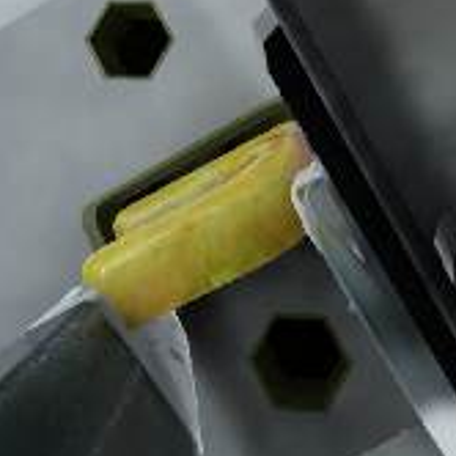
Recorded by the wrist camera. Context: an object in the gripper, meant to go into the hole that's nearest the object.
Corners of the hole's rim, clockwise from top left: [89, 209], [290, 94], [335, 173], [128, 290]
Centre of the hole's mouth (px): [209, 191]
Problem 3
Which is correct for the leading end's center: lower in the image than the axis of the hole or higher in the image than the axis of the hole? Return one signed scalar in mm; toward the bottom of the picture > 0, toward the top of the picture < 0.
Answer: 0
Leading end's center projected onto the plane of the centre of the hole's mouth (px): [223, 189]
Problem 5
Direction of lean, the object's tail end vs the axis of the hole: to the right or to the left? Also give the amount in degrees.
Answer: 2 degrees right
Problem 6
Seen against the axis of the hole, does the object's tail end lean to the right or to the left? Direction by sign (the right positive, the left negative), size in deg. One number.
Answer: +2
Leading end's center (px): [221, 189]
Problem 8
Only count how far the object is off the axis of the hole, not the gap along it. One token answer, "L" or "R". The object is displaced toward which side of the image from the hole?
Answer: R
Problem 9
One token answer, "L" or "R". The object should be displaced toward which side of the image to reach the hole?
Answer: L
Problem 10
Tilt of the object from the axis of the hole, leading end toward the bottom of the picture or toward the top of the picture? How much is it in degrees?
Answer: 13 degrees up
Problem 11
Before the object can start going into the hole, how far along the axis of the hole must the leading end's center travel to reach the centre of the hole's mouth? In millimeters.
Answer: Hard to tell when looking along the axis: roughly 0 to 11 mm. A side view would help.
